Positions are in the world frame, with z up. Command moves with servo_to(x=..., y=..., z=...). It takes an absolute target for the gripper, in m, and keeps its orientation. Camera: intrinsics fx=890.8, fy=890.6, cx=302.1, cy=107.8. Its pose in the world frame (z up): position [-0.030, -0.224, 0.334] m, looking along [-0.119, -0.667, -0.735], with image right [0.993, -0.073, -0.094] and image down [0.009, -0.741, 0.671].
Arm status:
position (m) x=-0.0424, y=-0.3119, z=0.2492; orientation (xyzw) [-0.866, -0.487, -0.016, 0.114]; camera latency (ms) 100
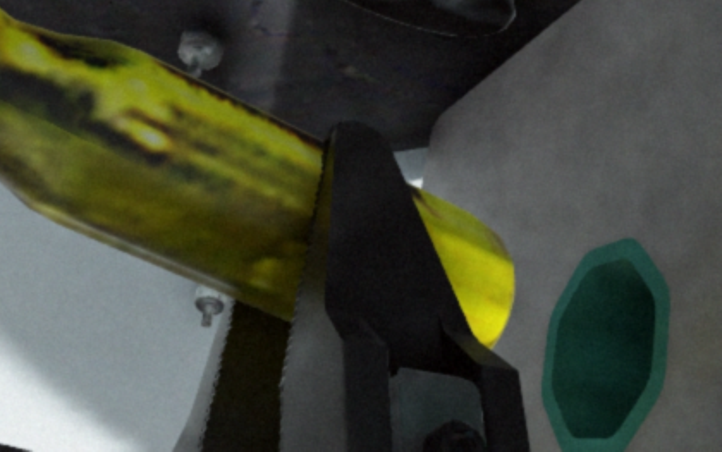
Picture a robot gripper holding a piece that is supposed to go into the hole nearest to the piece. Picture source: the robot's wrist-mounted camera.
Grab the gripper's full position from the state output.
x=-0.0424, y=-0.3119, z=0.2492
